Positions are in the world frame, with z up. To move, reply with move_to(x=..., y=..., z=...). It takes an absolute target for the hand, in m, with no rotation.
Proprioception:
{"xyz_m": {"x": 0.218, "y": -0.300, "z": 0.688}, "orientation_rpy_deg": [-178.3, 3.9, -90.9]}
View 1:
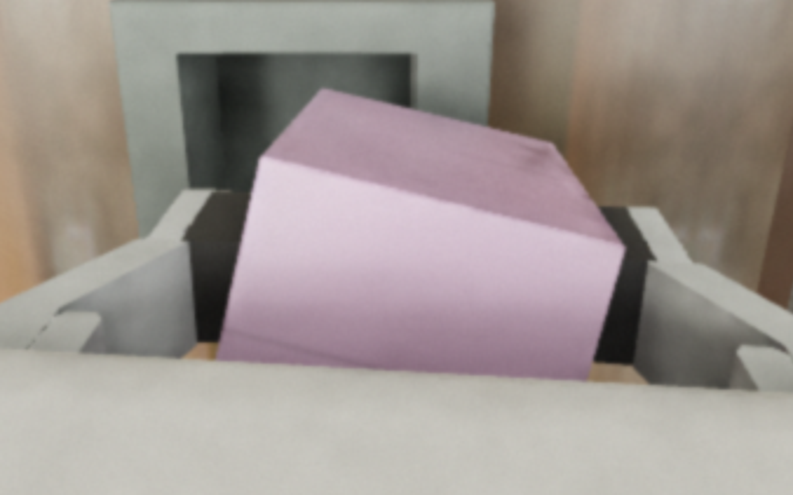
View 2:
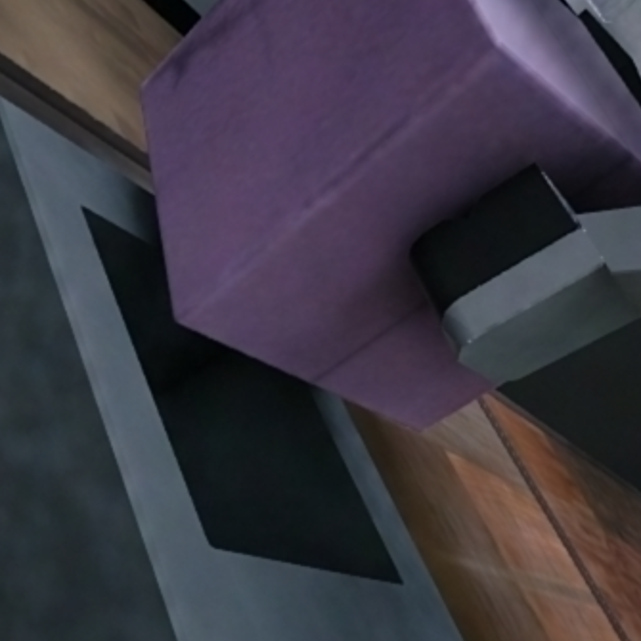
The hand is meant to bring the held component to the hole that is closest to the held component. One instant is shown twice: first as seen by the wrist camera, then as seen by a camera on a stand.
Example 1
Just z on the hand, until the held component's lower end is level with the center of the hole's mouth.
move_to(x=0.218, y=-0.300, z=0.678)
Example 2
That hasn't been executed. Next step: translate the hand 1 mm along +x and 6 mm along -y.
move_to(x=0.219, y=-0.306, z=0.688)
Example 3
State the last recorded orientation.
[-178.3, 3.9, -90.9]
